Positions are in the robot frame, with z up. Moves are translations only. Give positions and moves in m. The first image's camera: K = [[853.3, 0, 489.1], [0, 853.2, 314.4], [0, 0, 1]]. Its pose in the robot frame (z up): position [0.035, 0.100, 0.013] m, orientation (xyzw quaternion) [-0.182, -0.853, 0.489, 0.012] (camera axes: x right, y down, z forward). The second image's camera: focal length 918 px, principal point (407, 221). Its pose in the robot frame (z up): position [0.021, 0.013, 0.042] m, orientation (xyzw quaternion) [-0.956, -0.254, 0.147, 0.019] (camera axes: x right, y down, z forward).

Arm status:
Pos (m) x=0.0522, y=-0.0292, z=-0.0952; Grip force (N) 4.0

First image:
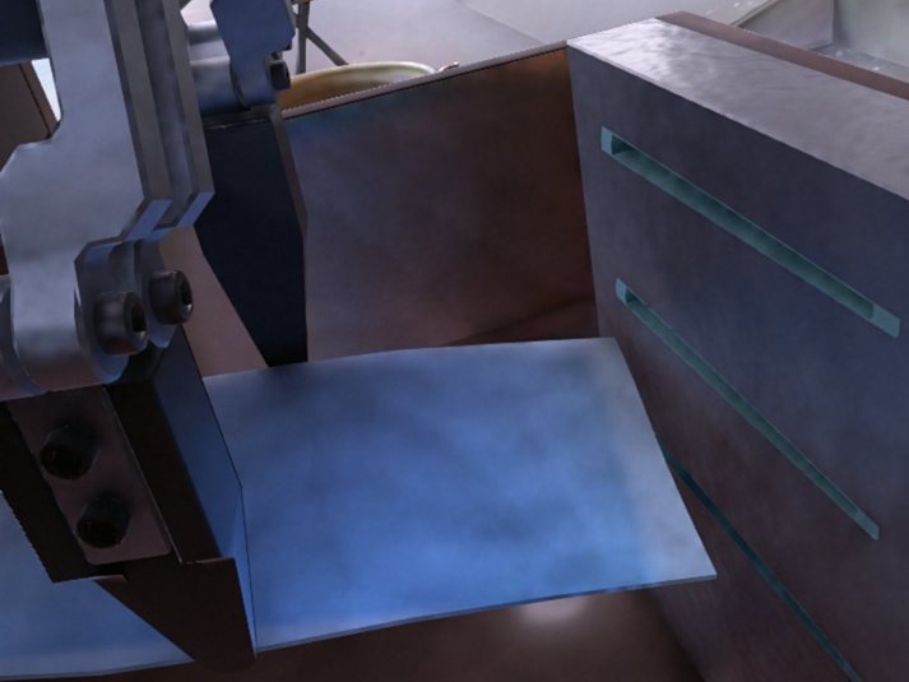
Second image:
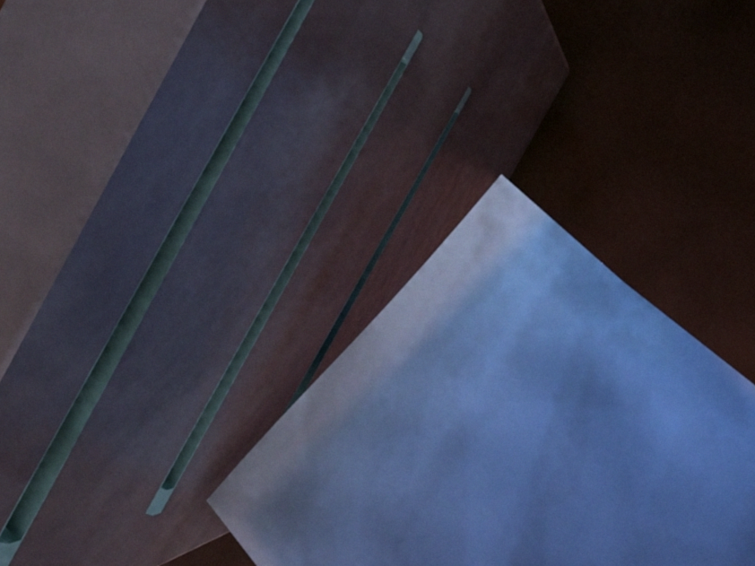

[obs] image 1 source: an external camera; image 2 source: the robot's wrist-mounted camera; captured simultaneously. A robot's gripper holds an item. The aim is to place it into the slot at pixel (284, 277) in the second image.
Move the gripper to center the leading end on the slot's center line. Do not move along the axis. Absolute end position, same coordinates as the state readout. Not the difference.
x=0.0522, y=-0.0243, z=-0.0835
